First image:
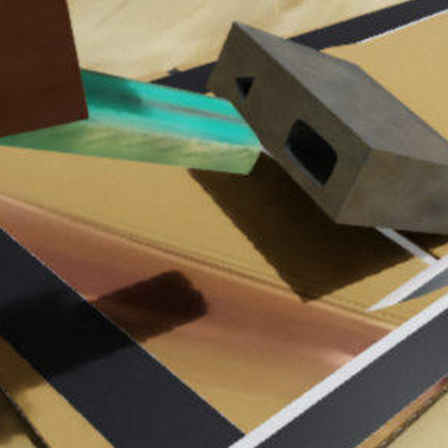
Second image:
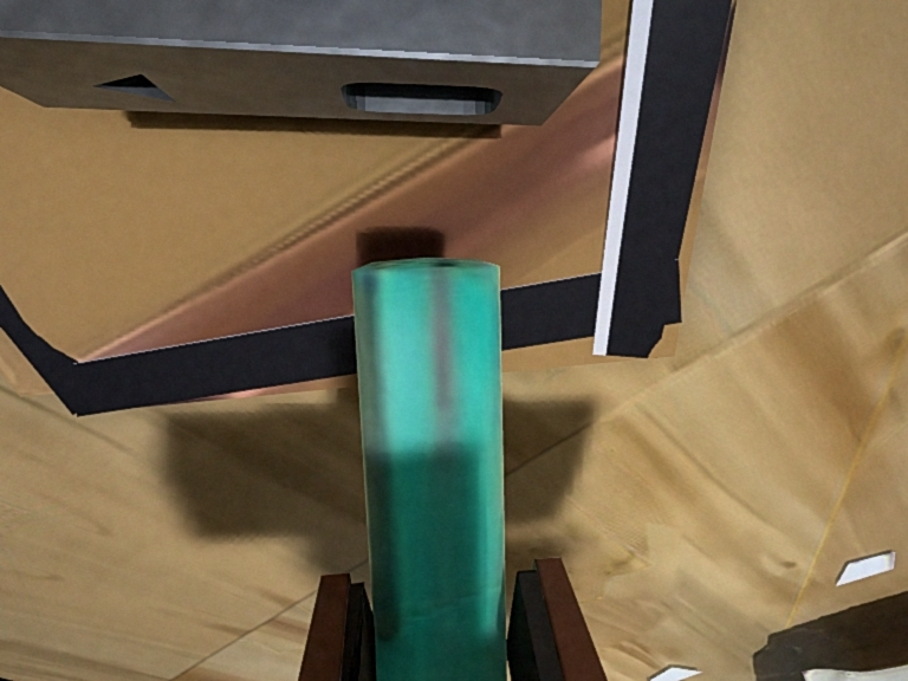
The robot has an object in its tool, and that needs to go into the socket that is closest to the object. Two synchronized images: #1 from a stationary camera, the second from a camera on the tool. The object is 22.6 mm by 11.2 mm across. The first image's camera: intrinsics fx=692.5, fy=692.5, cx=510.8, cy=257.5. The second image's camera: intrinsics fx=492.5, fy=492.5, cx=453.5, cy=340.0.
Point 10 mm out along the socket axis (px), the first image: [281, 146]
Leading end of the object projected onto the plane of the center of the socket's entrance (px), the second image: [423, 99]
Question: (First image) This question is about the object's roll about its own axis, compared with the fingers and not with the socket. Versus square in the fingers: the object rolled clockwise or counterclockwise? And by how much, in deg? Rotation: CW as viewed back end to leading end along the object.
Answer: Clockwise, 8.0°
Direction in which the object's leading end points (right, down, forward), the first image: [0.54, 0.00, 0.84]
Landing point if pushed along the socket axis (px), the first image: [310, 151]
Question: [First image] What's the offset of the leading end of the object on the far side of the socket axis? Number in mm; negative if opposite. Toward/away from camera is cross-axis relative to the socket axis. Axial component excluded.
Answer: -0.3
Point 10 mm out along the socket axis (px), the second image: [422, 169]
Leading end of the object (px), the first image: [240, 137]
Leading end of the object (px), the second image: [424, 257]
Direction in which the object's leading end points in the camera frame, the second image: [-0.03, -0.99, -0.15]
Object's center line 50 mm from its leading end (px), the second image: [436, 555]
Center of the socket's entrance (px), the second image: [422, 100]
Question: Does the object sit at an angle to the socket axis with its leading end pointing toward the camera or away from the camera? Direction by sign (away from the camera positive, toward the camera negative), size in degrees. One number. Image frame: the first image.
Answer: 1.5
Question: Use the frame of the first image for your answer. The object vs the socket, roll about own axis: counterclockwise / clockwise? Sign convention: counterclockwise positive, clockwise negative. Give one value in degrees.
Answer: -6.7
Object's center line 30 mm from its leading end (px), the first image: [125, 117]
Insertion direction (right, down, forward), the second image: [0.00, -0.99, -0.12]
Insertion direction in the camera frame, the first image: [0.56, 0.04, 0.83]
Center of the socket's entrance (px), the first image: [310, 152]
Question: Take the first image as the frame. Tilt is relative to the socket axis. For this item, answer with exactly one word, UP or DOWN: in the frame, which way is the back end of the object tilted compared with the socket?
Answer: DOWN
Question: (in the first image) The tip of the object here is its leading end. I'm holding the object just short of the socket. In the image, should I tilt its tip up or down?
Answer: Down
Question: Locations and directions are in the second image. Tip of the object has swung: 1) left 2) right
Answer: 1
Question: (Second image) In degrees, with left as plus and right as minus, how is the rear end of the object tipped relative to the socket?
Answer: -2.0°
